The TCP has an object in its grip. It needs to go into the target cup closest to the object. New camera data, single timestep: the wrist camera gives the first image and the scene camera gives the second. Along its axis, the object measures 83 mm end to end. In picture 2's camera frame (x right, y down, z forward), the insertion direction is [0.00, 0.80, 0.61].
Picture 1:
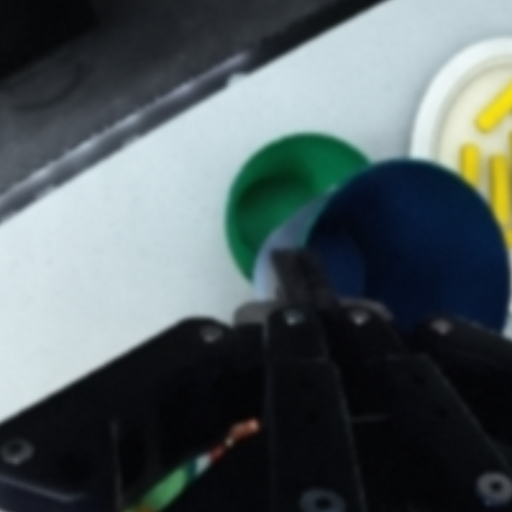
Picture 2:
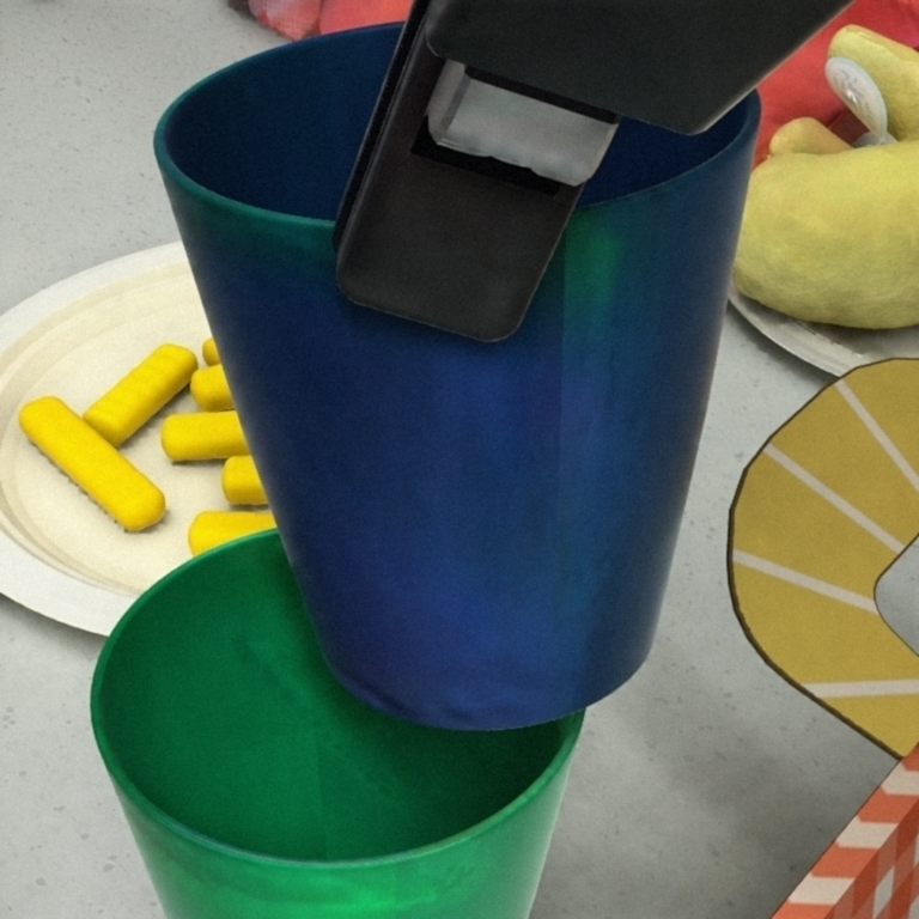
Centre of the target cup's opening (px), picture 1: (312, 220)
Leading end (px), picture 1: (311, 276)
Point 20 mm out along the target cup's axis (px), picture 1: (325, 221)
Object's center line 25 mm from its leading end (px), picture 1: (335, 280)
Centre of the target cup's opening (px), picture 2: (340, 673)
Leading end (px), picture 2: (488, 626)
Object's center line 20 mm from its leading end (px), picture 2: (481, 515)
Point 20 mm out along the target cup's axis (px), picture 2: (335, 578)
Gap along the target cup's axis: 14 mm
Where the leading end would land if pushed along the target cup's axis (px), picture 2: (487, 692)
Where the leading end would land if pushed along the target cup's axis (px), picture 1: (303, 273)
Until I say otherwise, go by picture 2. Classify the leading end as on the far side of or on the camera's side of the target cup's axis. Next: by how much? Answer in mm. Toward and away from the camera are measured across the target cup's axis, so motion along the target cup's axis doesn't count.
5 mm to the camera's side
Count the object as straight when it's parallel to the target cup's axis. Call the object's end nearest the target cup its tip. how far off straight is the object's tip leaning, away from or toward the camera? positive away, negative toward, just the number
-7°
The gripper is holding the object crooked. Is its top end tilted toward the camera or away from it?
away
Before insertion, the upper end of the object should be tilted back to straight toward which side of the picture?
Right
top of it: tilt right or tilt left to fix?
right
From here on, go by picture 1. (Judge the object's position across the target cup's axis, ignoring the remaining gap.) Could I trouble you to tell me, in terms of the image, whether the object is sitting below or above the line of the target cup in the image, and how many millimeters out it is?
Below, 24 mm
